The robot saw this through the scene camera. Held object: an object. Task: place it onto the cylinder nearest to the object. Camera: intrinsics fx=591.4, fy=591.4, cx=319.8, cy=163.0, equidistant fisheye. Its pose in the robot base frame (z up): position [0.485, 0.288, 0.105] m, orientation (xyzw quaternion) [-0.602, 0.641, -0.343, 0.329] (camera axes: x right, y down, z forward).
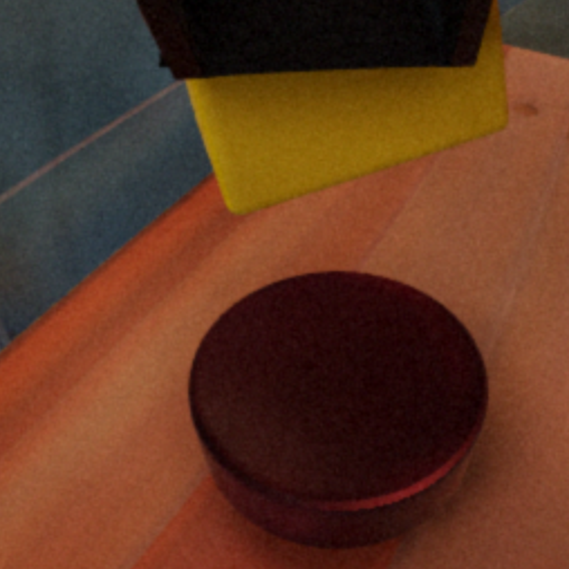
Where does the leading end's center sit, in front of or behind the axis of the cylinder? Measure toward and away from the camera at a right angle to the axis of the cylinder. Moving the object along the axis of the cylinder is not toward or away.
Behind
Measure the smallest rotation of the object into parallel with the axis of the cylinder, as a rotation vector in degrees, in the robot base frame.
[10, -8, 0]
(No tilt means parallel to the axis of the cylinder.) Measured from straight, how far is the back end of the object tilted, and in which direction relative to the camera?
8°, away from the camera
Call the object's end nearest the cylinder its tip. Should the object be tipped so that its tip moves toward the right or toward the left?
Its tip should move toward the left.
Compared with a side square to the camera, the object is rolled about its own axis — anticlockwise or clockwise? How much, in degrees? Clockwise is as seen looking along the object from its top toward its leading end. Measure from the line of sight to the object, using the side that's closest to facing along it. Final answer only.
14° anticlockwise
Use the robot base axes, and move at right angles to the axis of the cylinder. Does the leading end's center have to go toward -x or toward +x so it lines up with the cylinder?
-x
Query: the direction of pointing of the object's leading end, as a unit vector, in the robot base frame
[-0.15, -0.18, -0.97]
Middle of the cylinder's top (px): (338, 368)
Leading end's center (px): (333, 125)
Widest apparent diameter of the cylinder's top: 301 px
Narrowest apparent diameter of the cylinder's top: 239 px
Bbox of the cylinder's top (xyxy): [189, 266, 489, 506]
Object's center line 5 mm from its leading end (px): (325, 84)
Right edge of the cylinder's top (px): (487, 366)
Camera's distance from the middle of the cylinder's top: 8.3 cm
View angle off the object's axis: 69°
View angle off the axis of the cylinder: 37°
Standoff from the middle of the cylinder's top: 33.0 mm
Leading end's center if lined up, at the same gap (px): (342, 169)
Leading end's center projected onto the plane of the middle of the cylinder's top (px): (332, 321)
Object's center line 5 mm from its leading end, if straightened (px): (333, 86)
